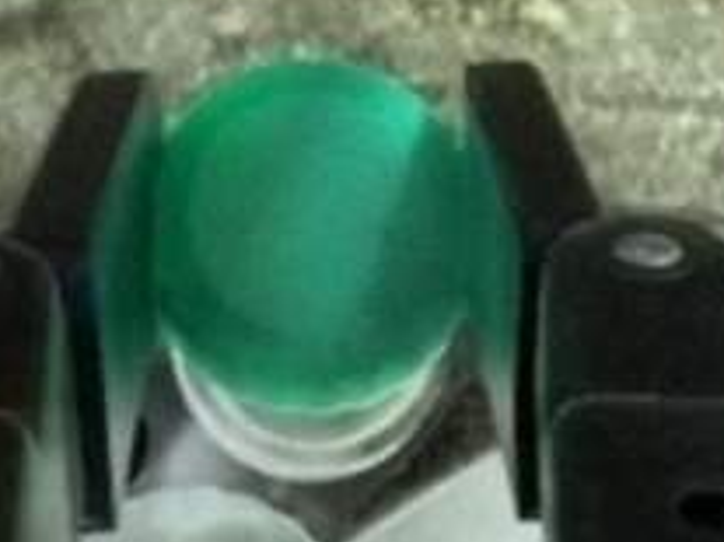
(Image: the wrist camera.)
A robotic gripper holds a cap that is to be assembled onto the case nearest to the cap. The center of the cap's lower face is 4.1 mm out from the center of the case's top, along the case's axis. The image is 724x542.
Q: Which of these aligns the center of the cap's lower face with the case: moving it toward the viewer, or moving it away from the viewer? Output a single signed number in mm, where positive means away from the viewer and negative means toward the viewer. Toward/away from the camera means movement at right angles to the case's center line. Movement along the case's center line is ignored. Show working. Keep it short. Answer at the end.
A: Bottom at (309, 238), case at (316, 312)
Gap along the axis ≈ 4.1 mm
Pushed straight on, it lands at (305, 252)
Its miss has a component of 52.6 px away from the viewer
Scale that way ≈ 10.4 px/mm
Offset = 52.6 / 10.4 = 5.1 mm
So: -5.1
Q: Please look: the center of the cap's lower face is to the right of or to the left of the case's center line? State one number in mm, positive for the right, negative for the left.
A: -2.9
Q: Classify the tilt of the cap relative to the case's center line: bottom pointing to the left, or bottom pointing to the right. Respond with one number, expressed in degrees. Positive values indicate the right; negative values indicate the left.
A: 4
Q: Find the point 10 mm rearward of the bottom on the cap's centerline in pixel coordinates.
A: (310, 208)
